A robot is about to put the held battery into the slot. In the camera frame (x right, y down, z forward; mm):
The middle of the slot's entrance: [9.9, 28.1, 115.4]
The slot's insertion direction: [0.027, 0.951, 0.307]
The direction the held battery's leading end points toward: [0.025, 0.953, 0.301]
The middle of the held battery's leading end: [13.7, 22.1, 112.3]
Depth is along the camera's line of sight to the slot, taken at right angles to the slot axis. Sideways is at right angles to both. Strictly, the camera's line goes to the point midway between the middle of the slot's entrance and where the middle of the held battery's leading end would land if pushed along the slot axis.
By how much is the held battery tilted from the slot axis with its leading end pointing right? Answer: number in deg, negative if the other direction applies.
-0.1
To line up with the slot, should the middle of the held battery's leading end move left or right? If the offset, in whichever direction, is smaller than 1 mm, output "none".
left
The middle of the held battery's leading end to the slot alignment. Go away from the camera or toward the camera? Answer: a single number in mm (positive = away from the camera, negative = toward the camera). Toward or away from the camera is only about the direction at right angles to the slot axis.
0.7
